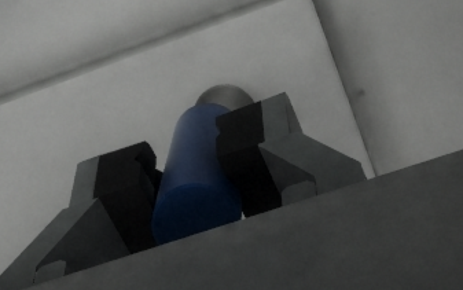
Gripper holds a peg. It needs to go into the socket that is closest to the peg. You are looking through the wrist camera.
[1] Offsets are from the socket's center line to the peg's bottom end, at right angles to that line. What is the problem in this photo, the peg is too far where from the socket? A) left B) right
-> A
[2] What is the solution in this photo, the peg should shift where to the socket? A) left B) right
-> B
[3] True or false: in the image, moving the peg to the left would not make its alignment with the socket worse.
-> False
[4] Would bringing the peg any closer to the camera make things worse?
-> Yes
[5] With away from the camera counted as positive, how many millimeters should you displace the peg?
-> 5 mm
